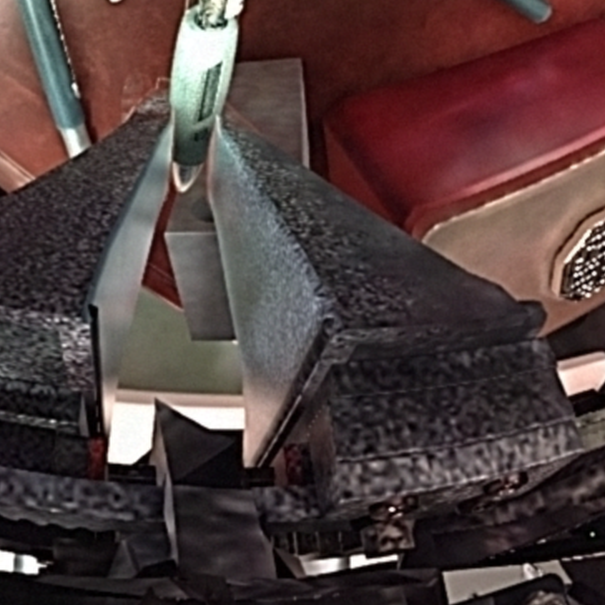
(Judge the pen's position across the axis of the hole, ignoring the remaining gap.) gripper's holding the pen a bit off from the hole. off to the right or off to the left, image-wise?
to the left
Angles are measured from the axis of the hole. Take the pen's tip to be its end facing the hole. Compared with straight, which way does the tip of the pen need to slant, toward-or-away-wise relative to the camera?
Toward the camera
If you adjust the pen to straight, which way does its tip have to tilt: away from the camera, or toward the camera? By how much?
Toward the camera, 24.9 degrees
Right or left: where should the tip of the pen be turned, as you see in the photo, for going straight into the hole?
right
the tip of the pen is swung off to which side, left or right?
left
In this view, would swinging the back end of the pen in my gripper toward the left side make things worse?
No
